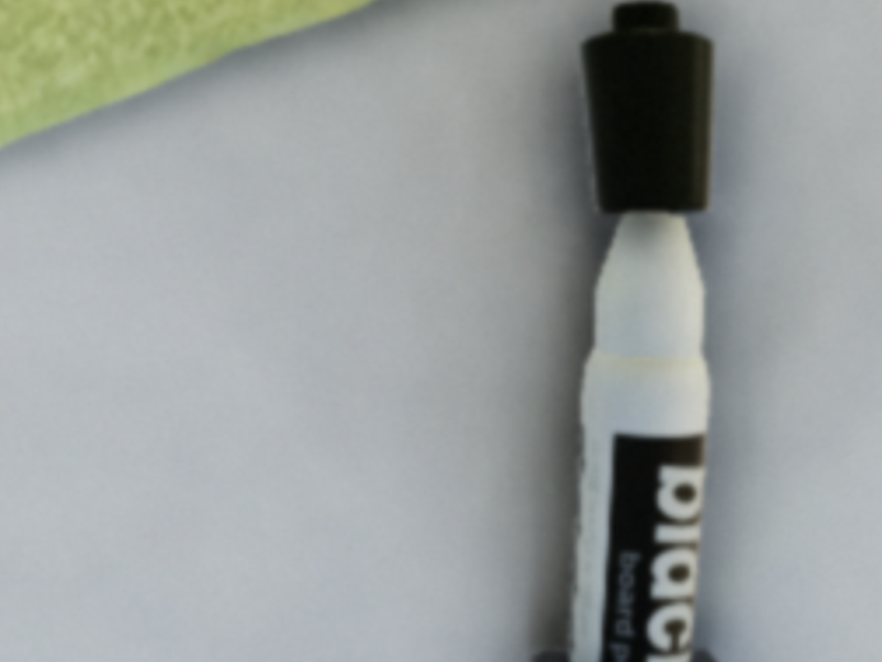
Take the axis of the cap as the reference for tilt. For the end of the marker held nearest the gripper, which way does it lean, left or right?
left
